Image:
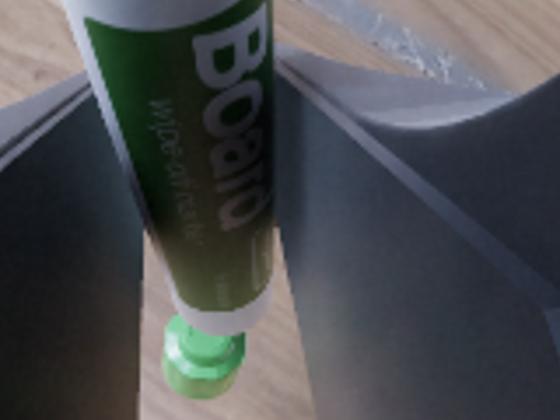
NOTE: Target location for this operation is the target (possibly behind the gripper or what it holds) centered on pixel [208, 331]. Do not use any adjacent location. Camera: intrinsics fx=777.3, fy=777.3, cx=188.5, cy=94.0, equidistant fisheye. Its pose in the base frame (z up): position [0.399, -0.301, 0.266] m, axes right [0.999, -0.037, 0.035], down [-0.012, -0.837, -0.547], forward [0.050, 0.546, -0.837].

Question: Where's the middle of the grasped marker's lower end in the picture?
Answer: (223, 288)
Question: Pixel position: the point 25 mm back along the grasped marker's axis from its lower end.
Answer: (212, 230)
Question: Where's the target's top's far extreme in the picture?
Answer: (214, 305)
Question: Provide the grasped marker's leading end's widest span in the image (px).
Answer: 101 px
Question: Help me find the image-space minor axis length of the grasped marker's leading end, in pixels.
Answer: 94 px
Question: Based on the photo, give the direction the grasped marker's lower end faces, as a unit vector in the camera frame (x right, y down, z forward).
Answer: [0.10, 0.55, 0.83]
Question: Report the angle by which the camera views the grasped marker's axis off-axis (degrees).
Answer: 19°
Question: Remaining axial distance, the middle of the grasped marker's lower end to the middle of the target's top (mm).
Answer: 20 mm
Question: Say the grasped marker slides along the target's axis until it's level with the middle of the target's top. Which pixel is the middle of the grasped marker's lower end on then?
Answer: (215, 322)
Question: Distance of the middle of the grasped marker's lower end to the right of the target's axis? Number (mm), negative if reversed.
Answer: +1
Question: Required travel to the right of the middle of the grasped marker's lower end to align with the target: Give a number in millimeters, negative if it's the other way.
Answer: -1
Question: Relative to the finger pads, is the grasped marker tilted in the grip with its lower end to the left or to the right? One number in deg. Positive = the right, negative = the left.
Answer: 0
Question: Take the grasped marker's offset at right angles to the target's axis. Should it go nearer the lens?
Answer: Yes
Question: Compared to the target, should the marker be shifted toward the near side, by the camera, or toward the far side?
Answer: Toward the near side, 2 mm.
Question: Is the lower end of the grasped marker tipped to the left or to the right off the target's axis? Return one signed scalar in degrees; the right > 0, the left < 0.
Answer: +8
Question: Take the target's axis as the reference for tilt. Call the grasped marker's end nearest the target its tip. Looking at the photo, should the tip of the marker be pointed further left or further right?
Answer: It should be pointed further left.
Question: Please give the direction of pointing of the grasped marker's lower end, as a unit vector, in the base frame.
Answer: [0.13, -0.01, -0.99]
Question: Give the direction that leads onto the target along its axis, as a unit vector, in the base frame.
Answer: [0.00, 0.00, -1.00]
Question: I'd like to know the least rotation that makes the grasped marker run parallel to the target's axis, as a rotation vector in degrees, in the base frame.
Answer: [1, 8, 0]
